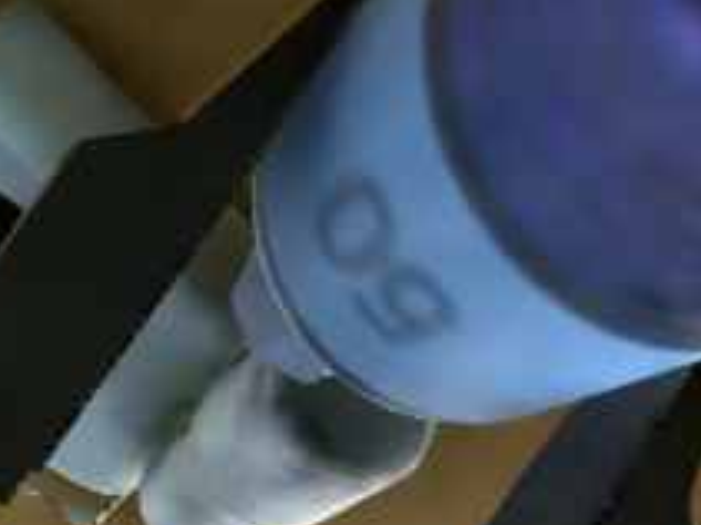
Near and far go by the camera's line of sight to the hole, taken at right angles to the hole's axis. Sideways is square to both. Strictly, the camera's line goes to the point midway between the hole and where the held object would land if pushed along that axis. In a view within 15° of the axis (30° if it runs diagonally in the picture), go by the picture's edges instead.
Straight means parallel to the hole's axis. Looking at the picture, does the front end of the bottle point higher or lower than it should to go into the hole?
higher

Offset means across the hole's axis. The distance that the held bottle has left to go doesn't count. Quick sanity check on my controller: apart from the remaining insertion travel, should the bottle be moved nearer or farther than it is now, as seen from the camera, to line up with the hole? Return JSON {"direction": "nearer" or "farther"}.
{"direction": "farther"}

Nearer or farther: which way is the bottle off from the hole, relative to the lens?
Nearer

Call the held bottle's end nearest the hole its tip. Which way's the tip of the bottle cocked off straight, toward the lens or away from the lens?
Away

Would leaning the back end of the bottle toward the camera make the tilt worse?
Yes

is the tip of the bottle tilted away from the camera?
yes

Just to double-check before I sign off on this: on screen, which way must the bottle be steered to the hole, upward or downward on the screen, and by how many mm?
Downward, 11.4 mm
